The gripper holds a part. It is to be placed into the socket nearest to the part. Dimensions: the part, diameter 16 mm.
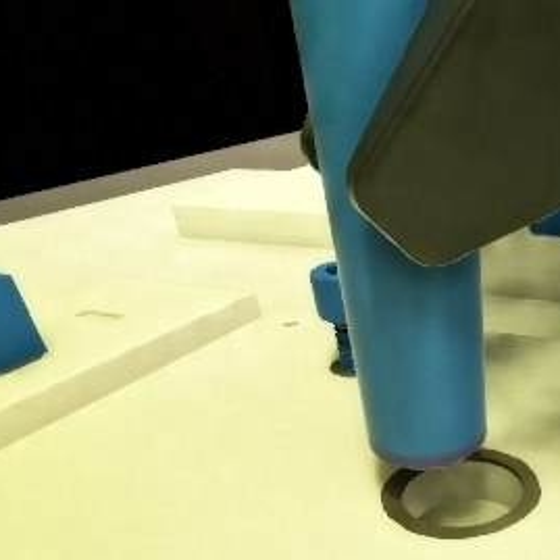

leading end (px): (428, 436)
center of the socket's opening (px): (462, 488)
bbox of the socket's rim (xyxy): [400, 456, 523, 527]
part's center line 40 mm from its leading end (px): (391, 87)
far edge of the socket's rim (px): (457, 456)
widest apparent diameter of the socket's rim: 123 px
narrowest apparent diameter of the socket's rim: 71 px
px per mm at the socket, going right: 7.2
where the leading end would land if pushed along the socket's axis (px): (433, 479)
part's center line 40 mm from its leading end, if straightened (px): (385, 85)
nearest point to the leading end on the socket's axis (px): (458, 444)

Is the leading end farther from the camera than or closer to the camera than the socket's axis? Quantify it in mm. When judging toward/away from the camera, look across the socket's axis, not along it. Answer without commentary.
farther, 2.9 mm

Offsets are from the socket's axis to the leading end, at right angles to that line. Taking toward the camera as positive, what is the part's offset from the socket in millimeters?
-2.9 mm

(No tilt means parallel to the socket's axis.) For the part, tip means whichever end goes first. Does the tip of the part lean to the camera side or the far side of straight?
It leans to the far side, by 3°.

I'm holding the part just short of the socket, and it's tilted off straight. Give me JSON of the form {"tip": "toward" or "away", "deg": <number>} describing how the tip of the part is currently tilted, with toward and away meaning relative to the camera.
{"tip": "away", "deg": 3}
